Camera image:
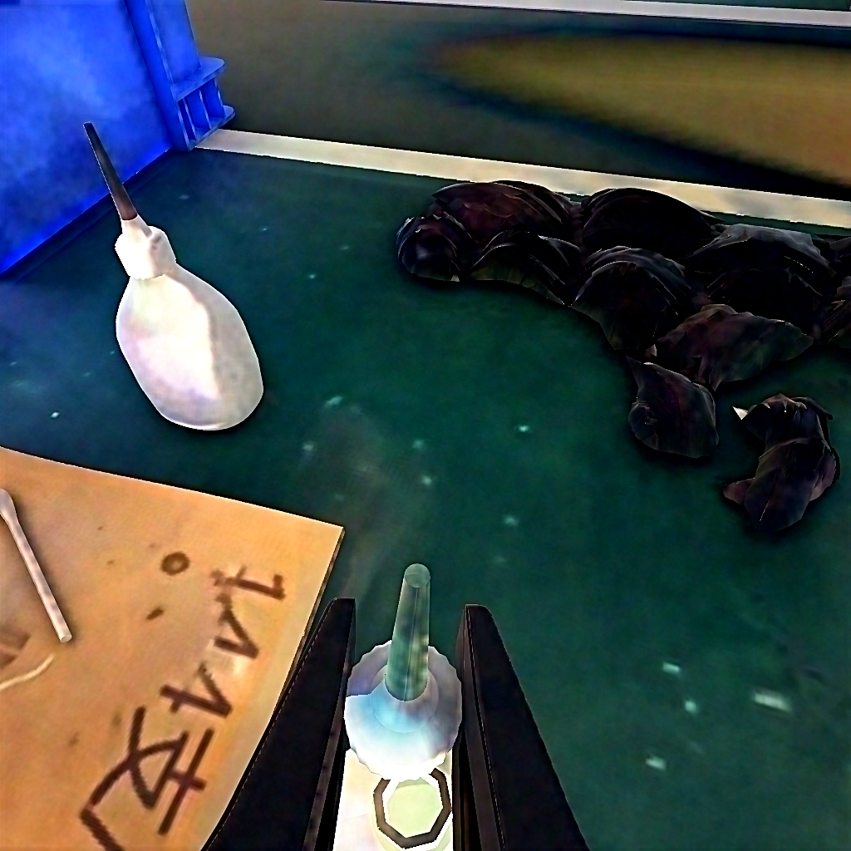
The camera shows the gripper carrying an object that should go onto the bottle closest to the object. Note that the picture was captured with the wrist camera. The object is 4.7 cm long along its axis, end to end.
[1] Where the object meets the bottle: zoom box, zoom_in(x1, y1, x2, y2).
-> zoom_in(240, 501, 590, 851)
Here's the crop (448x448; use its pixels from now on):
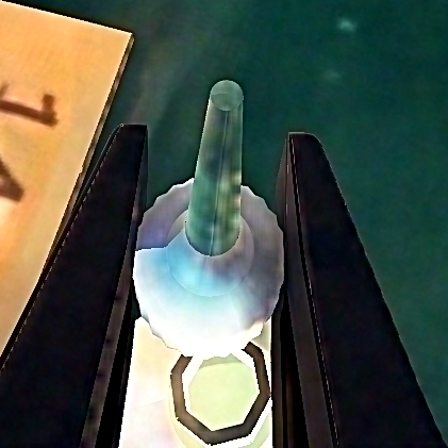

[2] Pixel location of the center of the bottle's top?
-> (220, 384)

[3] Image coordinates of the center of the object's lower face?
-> (207, 277)

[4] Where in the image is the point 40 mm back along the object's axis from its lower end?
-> (221, 134)

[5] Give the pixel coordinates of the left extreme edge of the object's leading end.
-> (134, 276)

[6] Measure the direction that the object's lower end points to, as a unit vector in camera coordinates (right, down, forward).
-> [-0.06, 0.63, 0.77]

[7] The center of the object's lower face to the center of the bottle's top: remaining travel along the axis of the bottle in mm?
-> Hard to tell from nearly end-on: roughly 9 to 21 mm. A side view would settle it.

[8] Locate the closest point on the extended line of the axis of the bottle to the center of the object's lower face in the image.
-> (212, 360)

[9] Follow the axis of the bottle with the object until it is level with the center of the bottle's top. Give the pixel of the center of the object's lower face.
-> (214, 309)

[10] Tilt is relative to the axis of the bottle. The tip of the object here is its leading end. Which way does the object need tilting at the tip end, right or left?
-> Right

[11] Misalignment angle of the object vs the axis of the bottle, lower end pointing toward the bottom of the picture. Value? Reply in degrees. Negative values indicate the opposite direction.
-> -1

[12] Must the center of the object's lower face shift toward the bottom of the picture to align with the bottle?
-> yes

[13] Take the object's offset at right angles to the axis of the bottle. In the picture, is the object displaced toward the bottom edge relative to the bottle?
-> No
